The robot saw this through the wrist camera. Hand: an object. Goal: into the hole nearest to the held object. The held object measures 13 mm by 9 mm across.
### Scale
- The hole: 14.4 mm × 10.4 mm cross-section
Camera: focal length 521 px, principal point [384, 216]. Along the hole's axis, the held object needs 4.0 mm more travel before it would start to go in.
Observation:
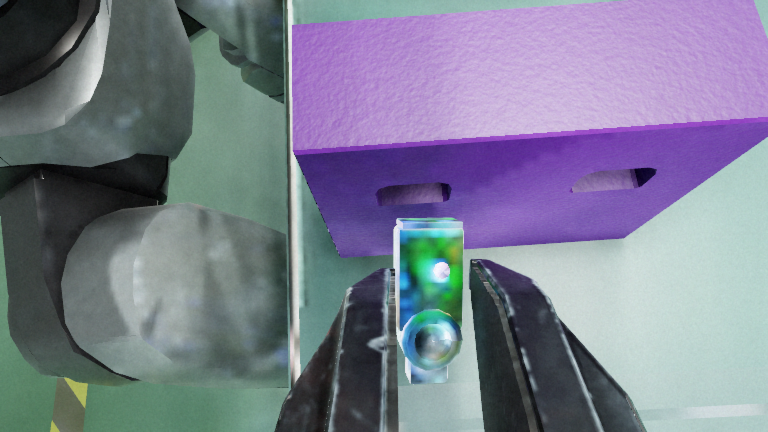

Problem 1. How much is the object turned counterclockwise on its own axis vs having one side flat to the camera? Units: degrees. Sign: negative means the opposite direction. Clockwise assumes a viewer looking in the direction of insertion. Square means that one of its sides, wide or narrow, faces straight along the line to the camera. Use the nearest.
-12
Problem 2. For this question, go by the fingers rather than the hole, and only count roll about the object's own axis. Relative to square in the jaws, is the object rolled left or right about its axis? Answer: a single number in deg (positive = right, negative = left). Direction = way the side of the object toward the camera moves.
8
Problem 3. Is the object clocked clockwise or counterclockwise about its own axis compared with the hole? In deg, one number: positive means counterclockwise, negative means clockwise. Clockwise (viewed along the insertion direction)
-8
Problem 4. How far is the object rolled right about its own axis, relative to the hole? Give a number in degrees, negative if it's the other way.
8
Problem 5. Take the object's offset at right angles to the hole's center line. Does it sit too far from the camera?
Yes.
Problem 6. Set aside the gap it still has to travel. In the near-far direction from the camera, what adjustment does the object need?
Move it nearer the camera.
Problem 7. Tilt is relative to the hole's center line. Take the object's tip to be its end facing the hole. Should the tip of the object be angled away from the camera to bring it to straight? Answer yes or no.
yes
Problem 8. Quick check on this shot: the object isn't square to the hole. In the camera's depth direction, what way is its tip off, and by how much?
Toward the camera, 24°
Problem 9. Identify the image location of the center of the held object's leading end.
[428, 219]
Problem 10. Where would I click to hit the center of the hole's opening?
[413, 194]
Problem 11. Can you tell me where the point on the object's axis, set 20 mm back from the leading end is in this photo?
[428, 319]
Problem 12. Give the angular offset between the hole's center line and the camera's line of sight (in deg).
69
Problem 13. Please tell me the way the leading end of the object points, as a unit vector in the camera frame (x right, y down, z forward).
[0.00, -1.00, -0.10]
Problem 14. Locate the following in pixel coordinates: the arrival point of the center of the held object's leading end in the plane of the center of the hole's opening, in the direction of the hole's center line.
[426, 200]
